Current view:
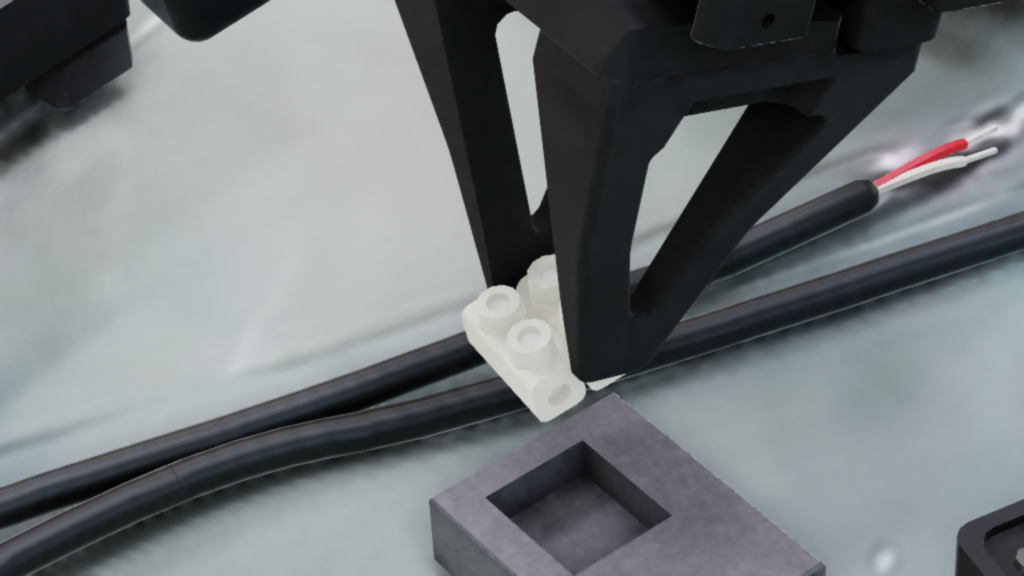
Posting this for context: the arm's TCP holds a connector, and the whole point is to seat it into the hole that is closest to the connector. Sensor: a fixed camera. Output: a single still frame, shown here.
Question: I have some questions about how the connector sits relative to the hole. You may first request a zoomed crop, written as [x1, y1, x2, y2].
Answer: [360, 176, 760, 576]
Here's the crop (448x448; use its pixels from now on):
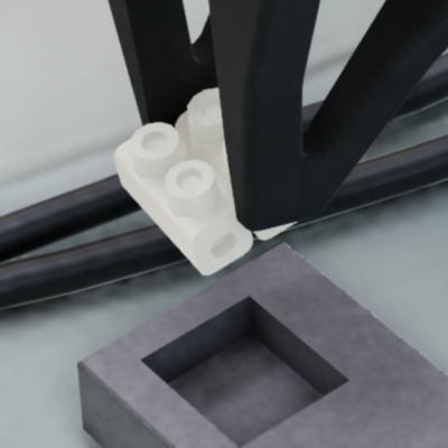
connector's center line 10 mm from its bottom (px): (206, 161)
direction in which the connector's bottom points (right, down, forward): [0.19, 0.66, 0.72]
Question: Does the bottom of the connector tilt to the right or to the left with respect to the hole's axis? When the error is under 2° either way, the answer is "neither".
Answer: right
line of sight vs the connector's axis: 42°
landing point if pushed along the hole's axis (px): (221, 288)
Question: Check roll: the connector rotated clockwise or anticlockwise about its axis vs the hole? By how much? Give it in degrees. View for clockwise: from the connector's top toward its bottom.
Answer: 7° clockwise
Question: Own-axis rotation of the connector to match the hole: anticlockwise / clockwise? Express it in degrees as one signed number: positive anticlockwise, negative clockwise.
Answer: 7
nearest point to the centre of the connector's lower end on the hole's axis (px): (240, 284)
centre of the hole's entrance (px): (244, 370)
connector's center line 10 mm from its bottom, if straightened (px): (215, 156)
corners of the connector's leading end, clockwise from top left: (125, 193), (231, 129), (311, 213), (203, 279)
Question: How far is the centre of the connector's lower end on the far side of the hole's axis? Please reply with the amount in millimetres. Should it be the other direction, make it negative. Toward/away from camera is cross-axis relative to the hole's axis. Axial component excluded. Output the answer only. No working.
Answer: 18.7
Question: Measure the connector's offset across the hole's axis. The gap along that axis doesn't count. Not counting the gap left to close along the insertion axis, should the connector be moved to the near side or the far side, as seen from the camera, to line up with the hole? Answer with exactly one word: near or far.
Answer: near
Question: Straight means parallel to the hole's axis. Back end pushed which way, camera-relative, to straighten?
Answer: Away from the camera.
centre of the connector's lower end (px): (217, 203)
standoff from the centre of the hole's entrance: 18.8 mm
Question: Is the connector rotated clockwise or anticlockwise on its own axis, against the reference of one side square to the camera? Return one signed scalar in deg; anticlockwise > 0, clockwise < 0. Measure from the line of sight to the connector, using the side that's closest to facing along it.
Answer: 21
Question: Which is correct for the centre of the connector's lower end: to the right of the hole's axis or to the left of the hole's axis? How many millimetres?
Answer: 3.0 mm left
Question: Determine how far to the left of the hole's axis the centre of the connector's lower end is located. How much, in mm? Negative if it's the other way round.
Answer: 3.0
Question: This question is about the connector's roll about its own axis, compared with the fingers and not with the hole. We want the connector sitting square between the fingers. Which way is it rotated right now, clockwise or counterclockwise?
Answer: Right now it's rotated clockwise, by 4°.
